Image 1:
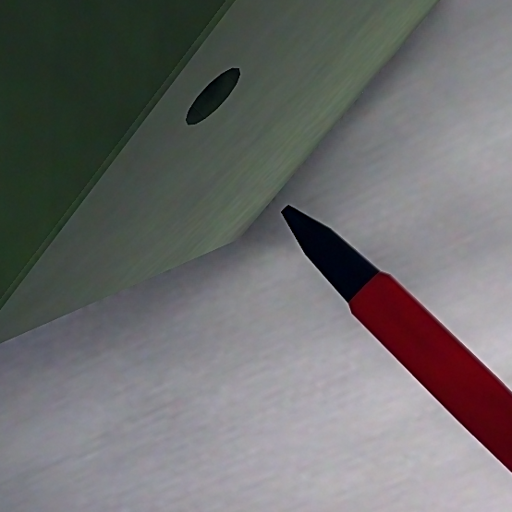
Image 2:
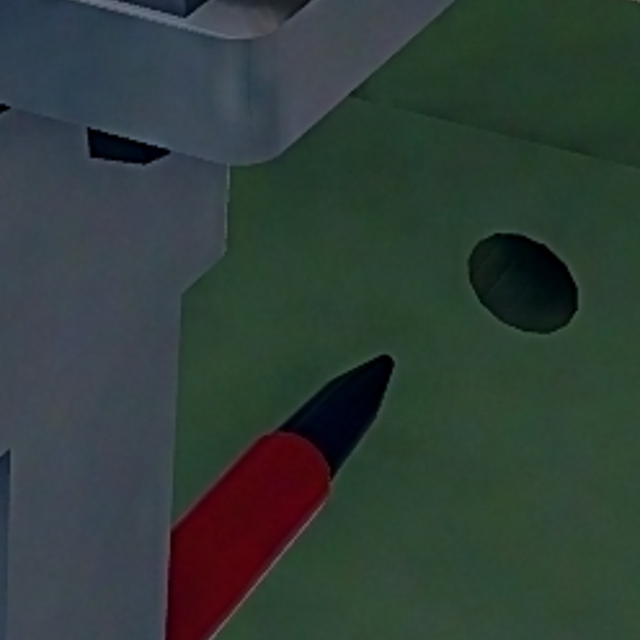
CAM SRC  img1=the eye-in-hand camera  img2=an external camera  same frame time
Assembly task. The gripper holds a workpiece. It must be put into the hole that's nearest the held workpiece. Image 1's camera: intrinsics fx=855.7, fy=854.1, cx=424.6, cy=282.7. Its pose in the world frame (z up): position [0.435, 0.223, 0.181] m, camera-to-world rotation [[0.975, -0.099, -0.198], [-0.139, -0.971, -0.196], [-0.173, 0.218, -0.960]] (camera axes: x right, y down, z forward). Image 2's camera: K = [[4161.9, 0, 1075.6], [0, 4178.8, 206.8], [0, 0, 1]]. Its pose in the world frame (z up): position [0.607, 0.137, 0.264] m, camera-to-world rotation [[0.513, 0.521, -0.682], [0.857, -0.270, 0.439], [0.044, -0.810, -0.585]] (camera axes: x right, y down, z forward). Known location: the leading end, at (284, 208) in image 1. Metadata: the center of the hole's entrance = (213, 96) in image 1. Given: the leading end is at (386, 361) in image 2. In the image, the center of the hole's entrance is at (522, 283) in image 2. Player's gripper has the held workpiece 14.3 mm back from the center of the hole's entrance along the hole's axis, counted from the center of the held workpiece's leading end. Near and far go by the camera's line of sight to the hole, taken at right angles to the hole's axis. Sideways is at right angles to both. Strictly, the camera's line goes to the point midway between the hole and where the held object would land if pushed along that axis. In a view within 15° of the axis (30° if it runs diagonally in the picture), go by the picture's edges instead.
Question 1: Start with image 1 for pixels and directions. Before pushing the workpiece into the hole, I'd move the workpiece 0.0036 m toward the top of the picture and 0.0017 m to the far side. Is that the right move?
Yes. It's already straight, so go ahead.

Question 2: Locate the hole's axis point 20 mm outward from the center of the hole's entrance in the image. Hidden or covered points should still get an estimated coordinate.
(347, 221)

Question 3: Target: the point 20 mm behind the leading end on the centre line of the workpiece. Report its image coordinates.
(417, 339)

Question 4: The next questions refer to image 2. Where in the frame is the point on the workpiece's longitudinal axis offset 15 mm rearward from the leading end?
(271, 491)

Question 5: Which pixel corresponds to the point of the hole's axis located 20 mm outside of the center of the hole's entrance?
(389, 456)

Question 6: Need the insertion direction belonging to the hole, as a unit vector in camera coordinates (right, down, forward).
[0.33, -0.54, 0.77]

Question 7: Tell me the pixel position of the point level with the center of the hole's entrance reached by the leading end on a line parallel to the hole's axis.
(482, 242)

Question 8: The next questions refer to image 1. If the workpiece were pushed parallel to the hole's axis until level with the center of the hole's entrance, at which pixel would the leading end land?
(186, 117)

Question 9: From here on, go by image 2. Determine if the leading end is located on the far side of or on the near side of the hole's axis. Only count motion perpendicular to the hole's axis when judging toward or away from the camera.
near side
